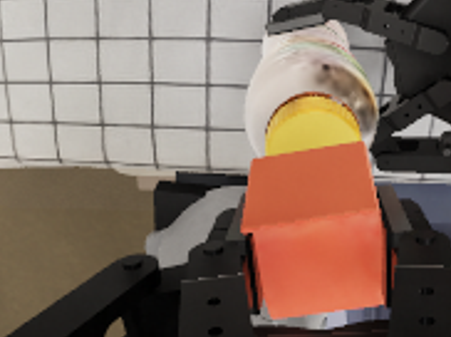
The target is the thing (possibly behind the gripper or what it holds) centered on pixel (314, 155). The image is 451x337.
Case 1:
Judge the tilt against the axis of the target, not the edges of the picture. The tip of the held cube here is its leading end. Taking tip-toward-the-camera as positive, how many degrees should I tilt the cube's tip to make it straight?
-7 degrees
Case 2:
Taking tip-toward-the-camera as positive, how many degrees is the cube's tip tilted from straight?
7 degrees
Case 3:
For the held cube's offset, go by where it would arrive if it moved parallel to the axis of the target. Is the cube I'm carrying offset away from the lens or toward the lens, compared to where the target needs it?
It's offset toward the lens.
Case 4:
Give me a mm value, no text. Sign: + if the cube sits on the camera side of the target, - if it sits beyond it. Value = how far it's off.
4
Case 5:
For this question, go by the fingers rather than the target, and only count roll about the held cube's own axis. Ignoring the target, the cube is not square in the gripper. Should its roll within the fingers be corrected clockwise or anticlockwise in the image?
Clockwise
